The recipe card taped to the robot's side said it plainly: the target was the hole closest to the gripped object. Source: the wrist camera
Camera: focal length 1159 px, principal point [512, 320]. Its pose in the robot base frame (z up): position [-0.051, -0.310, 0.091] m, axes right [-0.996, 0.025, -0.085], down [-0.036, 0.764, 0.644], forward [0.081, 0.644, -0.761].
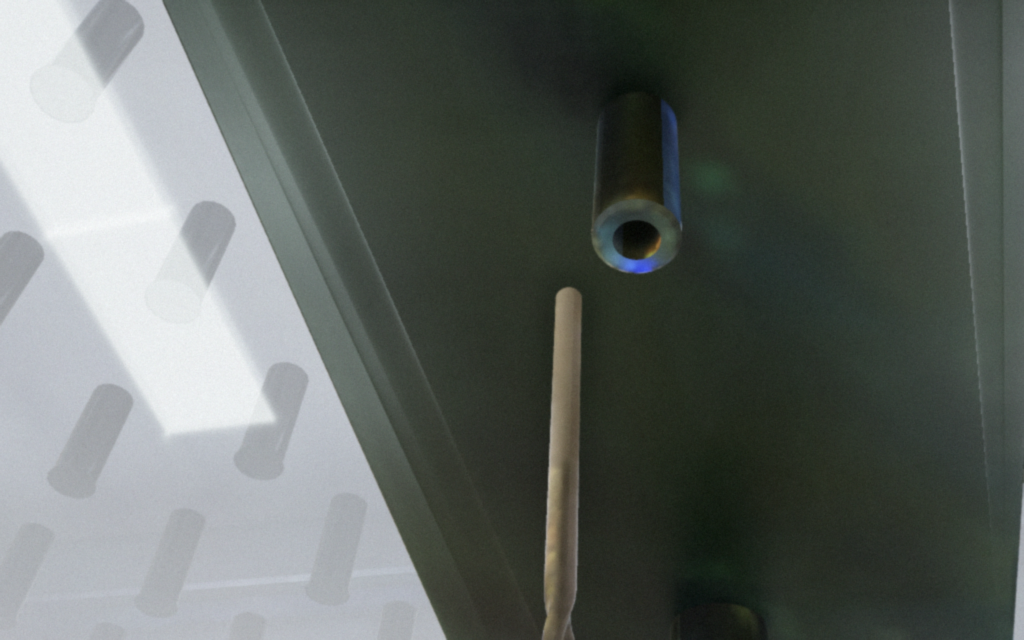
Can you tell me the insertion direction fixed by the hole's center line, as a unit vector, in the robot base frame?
[0.00, 0.00, -1.00]
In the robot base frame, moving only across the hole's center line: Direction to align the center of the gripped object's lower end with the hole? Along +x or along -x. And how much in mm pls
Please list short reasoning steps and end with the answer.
Move right ≈ 5.0 mm, along [-1.00, 0.01, 0.00]
Move to the far side ≈ -4.7 mm, along [0.01, 1.00, 0.00]
x: 5.0 × -1.0 + -4.7 × 0.01 = -5.0 mm
Final answer: -x, 5.0 mm
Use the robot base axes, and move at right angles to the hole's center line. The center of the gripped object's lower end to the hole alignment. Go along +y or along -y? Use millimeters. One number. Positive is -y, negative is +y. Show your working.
Move right ≈ 5.0 mm, along [-1.00, 0.01, 0.00]
Move to the far side ≈ -4.7 mm, along [0.01, 1.00, 0.00]
y: 5.0 × 0.01 + -4.7 × 1.0 = -4.6 mm
Final answer: +4.6
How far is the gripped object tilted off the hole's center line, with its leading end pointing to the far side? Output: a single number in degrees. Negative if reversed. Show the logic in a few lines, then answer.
Leading end at [568, 295]
20 mm back along its center line: [562, 501]
If it were straight, that would be at [553, 490]
The difference has a component of 11.2 px to the far side
At about 10.32 px/mm, that's 11.2 / 10.32 = 1.1 mm
Its back end leans asin(1.1 / 20) = 3° that way, so its leading end points to the near side
Final answer: -3
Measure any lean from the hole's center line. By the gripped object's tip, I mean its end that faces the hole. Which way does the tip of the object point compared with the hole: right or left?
Left
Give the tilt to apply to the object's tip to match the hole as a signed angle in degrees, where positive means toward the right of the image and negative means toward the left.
+2°
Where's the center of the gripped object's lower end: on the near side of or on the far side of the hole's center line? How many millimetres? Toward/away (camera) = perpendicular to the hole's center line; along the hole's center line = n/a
far side, 4.7 mm
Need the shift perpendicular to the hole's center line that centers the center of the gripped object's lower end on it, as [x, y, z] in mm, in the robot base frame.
[-5.0, -4.6, 0.0]
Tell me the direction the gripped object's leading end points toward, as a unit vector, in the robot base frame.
[0.03, -0.05, -1.00]
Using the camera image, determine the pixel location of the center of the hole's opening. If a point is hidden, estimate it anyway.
[636, 240]
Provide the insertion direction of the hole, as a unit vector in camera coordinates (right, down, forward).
[0.09, -0.64, 0.76]
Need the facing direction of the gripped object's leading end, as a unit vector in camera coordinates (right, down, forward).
[0.05, -0.69, 0.73]
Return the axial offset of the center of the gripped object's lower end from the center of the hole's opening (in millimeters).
1.2 mm
